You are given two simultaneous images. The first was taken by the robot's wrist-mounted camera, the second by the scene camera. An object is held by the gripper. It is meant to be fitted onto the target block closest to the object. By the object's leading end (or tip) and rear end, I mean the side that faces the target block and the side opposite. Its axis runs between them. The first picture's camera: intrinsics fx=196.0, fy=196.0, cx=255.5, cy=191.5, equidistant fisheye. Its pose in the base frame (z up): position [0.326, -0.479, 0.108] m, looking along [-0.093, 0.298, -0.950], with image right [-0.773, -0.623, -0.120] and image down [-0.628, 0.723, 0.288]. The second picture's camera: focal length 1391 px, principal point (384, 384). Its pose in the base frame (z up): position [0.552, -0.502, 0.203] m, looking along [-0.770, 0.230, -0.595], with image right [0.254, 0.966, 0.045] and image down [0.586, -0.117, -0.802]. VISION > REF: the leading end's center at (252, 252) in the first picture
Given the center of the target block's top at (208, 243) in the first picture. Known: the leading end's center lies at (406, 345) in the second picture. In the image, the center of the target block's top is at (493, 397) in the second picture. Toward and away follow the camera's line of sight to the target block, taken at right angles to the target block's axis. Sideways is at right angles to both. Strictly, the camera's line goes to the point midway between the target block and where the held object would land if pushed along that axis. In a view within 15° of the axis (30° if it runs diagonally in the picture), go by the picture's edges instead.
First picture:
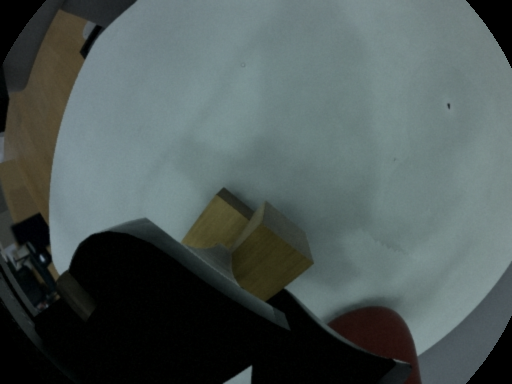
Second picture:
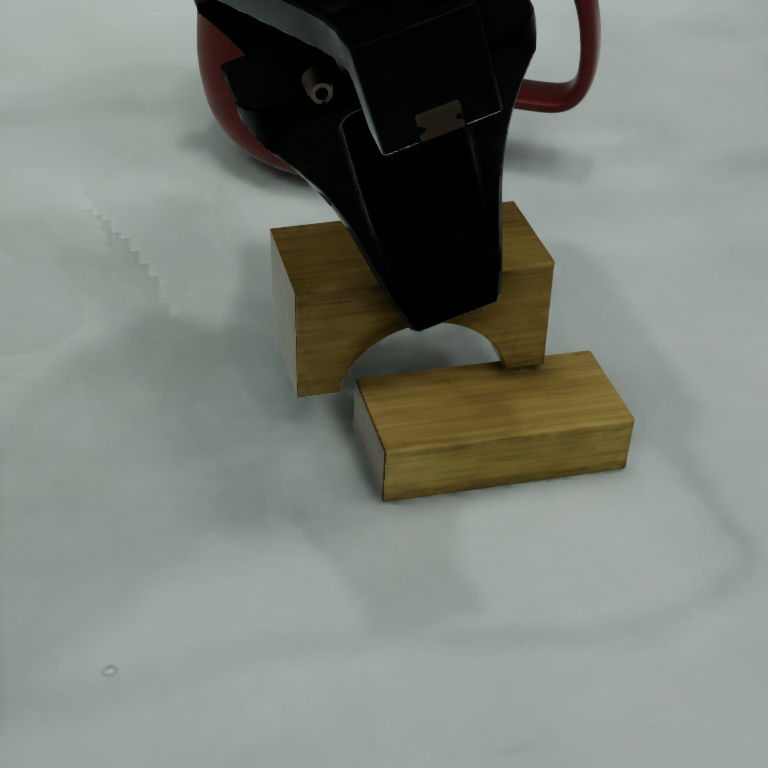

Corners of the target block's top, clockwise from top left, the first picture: (215, 192), (257, 226), (203, 280), (170, 255)
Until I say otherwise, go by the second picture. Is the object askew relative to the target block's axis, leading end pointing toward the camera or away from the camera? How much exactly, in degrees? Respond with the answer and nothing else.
0°
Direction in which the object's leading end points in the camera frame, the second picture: [-0.02, 0.80, 0.60]
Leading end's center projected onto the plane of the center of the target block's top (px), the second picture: (406, 348)
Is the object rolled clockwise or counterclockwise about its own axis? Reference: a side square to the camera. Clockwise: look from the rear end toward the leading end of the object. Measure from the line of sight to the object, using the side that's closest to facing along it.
Counterclockwise
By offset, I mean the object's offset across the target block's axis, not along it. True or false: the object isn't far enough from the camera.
False
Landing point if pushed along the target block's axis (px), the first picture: (252, 251)
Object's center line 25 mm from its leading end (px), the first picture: (245, 281)
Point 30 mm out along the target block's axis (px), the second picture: (506, 285)
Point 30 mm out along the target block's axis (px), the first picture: (188, 275)
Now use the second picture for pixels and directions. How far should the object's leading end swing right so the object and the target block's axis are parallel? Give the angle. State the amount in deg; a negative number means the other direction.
-1
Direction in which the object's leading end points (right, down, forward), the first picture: [0.10, -0.27, 0.96]
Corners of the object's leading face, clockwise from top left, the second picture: (272, 327), (504, 297), (544, 364), (297, 399)
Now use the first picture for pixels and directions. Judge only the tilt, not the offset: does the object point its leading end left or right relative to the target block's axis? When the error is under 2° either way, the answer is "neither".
neither
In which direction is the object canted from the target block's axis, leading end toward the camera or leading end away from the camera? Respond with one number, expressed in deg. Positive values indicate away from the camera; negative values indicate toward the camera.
1
